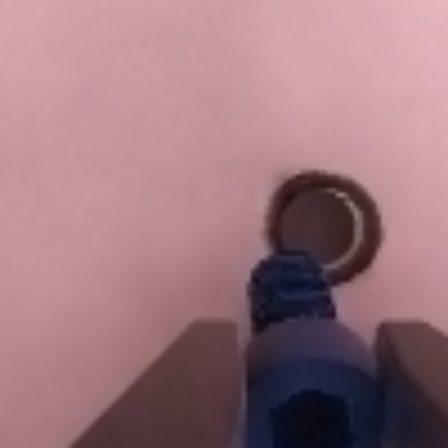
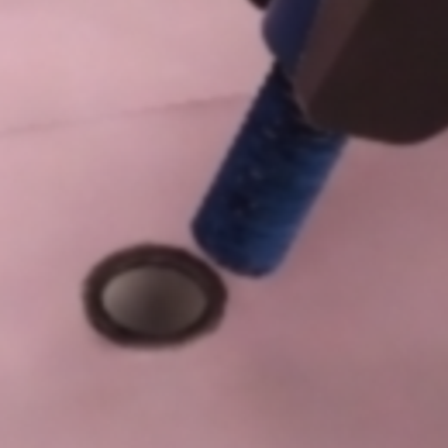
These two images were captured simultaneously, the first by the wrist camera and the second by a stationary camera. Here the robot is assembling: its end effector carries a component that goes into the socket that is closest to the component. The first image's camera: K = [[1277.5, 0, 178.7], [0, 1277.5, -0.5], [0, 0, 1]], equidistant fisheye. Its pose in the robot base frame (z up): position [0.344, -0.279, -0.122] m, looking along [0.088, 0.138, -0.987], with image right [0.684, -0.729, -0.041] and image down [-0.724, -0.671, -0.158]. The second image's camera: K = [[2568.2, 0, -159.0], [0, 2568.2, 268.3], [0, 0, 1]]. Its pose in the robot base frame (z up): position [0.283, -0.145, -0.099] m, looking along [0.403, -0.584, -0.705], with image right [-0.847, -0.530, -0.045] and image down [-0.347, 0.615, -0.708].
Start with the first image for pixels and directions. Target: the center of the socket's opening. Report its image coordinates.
(322, 229)
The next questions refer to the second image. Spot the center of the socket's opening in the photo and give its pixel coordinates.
(154, 297)
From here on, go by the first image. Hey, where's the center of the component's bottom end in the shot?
(288, 284)
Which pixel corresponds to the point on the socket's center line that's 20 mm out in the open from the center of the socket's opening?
(337, 233)
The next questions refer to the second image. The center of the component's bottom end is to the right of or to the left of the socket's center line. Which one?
right
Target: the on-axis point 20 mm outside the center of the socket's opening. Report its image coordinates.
(164, 124)
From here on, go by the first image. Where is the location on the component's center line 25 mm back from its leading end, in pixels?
(309, 409)
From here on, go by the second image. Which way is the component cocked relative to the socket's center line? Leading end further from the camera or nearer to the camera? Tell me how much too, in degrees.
nearer, 9.0 deg
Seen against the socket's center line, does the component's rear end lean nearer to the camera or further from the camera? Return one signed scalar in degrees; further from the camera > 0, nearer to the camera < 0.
9.0
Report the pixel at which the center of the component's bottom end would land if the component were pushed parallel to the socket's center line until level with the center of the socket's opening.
(227, 319)
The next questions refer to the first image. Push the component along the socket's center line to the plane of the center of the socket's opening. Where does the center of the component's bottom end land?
(284, 279)
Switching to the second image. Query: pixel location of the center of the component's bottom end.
(233, 247)
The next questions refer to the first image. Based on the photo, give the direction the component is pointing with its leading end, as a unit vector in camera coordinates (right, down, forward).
[0.01, -0.20, 0.98]
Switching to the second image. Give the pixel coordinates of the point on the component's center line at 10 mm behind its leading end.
(282, 154)
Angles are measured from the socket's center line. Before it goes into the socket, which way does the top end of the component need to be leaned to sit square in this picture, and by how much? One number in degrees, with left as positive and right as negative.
19.0°
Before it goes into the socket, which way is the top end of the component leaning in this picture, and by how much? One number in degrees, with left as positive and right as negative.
-19.0°
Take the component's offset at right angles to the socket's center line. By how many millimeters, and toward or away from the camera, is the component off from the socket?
2.0 mm toward the camera.
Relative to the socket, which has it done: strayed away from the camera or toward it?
toward
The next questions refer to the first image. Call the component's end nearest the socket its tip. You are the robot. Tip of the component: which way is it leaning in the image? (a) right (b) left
b
